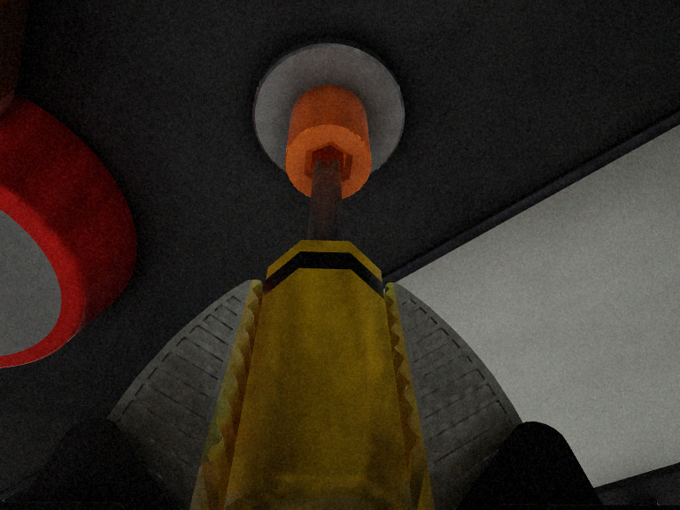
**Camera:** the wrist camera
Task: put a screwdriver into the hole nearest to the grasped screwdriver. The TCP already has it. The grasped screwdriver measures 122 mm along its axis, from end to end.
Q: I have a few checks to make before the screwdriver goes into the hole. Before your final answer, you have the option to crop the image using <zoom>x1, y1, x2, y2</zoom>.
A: <zoom>260, 110, 380, 230</zoom>
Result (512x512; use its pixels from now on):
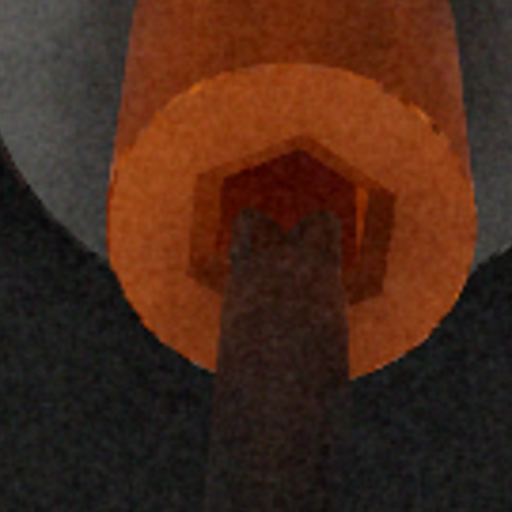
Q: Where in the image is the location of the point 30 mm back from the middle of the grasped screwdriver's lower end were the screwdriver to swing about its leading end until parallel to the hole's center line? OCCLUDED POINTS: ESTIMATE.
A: (281, 483)
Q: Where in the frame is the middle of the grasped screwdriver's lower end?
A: (285, 249)
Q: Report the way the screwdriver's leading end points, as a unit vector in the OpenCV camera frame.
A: [-0.01, -0.53, 0.85]
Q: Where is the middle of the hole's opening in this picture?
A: (291, 235)
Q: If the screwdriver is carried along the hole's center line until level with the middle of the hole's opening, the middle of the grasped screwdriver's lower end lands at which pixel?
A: (285, 236)
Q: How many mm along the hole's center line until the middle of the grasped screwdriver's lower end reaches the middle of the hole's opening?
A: 1.9 mm
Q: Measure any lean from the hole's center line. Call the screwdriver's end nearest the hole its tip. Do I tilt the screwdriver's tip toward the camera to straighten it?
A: Yes.
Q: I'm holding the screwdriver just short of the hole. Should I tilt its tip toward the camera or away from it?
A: Toward the camera.
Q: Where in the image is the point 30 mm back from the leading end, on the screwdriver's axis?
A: (281, 434)
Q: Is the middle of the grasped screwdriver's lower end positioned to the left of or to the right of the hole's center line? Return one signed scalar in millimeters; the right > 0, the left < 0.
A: -0.4
